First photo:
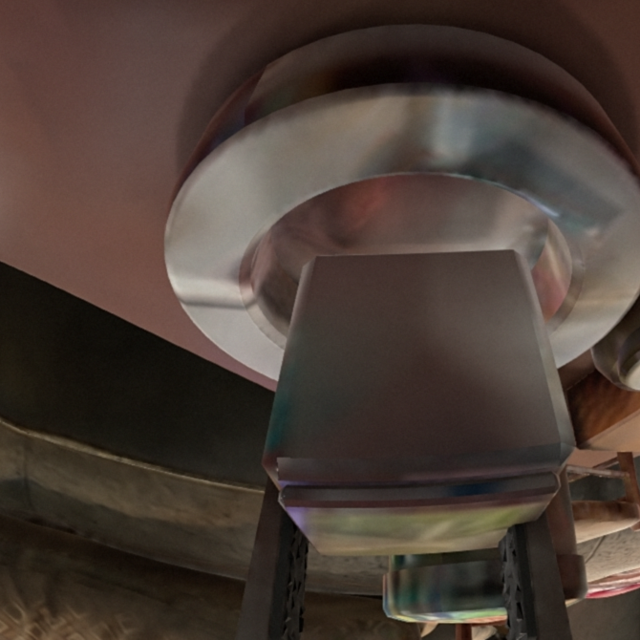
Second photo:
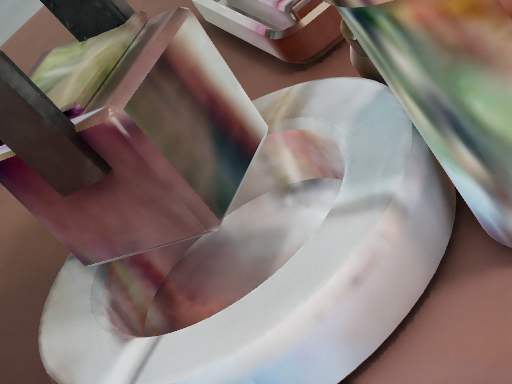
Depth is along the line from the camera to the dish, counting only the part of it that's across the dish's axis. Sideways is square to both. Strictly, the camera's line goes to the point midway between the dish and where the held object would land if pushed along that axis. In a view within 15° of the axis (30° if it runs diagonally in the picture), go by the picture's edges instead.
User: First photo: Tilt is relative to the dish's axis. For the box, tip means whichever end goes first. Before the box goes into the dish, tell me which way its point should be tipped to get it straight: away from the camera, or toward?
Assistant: Toward
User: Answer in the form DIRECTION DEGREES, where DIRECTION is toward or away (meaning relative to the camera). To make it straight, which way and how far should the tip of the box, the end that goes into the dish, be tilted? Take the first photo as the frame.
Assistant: toward 2
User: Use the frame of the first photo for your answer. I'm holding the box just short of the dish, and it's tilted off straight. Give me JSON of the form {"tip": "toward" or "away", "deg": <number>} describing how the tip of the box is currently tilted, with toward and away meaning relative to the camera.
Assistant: {"tip": "away", "deg": 2}
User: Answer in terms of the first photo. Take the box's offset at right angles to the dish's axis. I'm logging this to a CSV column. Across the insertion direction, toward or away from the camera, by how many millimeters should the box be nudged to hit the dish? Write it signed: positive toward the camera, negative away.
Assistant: -8
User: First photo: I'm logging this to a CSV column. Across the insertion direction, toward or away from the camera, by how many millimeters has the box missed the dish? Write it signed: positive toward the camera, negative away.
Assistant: 8
